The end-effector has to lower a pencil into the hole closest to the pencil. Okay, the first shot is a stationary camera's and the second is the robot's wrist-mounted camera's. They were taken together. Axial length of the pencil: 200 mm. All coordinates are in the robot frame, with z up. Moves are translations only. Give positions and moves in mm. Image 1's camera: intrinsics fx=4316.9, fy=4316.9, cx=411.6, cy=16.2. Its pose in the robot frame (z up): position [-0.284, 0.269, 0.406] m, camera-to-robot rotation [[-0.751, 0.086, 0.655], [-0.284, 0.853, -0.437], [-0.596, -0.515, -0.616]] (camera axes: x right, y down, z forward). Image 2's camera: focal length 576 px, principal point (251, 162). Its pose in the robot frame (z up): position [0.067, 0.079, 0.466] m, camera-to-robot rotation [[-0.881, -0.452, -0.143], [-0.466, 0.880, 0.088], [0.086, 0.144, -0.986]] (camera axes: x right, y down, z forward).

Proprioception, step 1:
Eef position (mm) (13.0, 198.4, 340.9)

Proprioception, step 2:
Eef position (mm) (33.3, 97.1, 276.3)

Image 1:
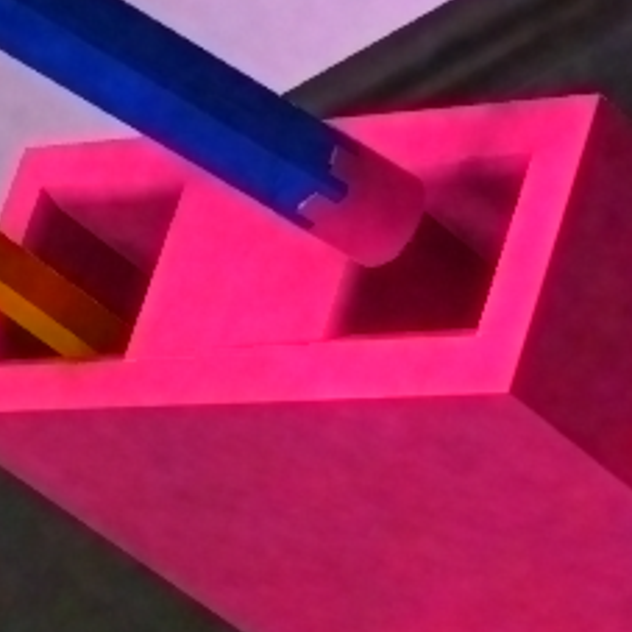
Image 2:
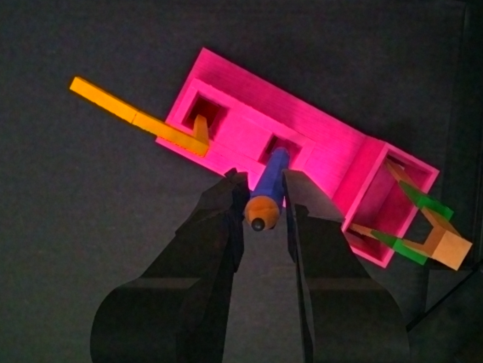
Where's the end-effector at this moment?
(33.3, 97.1, 276.3)

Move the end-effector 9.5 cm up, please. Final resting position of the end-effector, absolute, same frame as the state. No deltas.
(33.3, 97.1, 371.3)

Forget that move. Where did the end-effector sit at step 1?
(13.0, 198.4, 340.9)
